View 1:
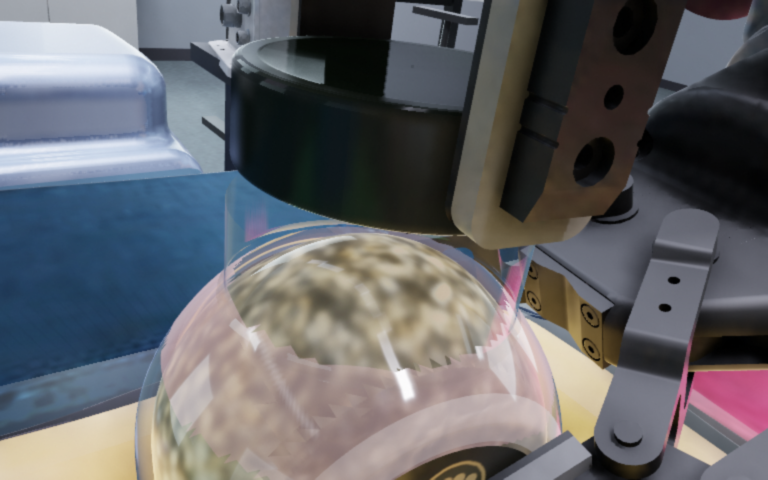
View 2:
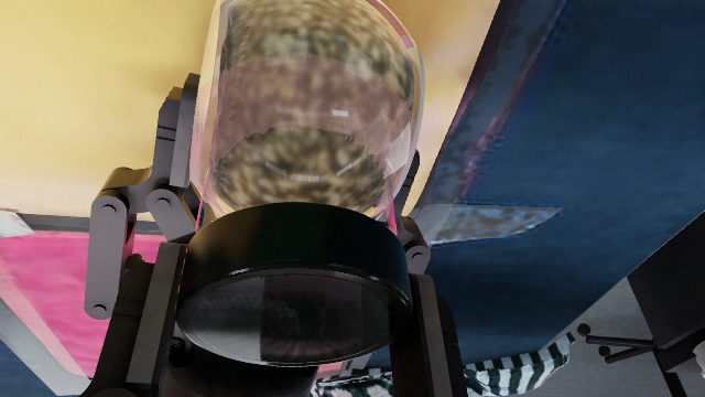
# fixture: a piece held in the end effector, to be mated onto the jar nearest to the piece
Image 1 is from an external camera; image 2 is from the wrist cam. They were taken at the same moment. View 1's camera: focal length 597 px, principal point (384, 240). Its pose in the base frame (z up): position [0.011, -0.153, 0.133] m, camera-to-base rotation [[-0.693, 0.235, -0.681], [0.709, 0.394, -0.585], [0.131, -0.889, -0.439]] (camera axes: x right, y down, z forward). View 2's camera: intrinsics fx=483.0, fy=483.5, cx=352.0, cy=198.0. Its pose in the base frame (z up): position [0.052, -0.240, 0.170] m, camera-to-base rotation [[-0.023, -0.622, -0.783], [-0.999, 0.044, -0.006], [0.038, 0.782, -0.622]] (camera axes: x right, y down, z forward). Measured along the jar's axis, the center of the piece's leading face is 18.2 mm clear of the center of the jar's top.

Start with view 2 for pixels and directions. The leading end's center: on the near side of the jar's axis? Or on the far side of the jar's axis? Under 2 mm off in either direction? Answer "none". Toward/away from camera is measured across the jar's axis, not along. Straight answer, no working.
Far side
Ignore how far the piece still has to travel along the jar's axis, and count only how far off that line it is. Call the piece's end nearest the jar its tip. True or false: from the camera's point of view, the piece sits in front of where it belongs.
False
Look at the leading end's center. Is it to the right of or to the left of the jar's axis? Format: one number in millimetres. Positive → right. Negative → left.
0.3
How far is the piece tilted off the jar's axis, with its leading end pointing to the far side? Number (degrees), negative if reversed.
1
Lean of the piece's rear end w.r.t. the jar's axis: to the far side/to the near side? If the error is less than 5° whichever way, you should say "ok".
ok
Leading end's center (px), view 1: (402, 162)
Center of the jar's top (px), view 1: (378, 249)
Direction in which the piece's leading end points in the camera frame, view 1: [-0.12, 0.89, 0.44]
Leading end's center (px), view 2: (297, 268)
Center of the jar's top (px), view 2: (299, 212)
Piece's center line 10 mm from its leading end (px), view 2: (297, 298)
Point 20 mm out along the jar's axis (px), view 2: (296, 268)
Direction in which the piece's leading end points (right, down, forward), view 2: [-0.05, -0.78, 0.63]
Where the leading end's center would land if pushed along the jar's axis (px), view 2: (299, 219)
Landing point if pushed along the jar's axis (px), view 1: (390, 245)
